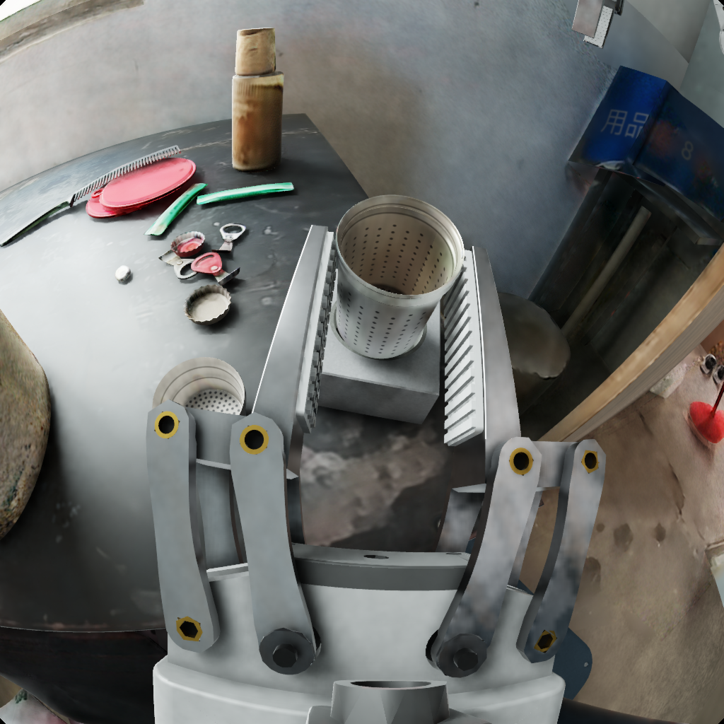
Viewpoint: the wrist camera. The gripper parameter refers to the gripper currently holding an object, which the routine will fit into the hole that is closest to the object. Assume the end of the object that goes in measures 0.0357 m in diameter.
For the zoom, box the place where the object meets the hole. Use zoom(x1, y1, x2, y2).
zoom(230, 110, 580, 460)
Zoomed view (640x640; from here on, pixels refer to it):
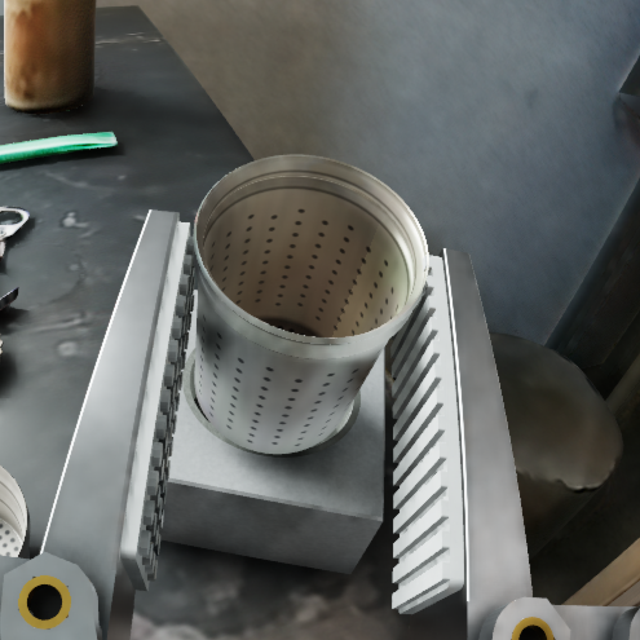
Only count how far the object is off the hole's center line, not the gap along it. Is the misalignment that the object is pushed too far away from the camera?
No
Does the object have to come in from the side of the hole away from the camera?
No
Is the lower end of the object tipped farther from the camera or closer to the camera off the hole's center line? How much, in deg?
Farther, 16°
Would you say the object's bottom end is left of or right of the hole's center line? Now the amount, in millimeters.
0 mm
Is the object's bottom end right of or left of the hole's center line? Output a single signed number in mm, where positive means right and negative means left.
0
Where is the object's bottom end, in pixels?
(272, 383)
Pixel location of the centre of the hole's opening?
(273, 383)
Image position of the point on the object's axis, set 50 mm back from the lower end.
(311, 250)
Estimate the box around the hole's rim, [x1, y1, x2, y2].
[189, 326, 353, 451]
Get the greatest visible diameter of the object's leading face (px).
153 px
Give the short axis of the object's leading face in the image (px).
136 px
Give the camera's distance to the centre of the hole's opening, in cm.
15.8 cm
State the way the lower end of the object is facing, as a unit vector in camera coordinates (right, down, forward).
[-0.08, 0.32, 0.94]
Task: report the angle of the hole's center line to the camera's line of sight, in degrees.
43°
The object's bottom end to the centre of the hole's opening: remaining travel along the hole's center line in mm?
8 mm
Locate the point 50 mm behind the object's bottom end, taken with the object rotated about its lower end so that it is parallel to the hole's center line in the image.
(314, 197)
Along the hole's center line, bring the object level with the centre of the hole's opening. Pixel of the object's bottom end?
(267, 406)
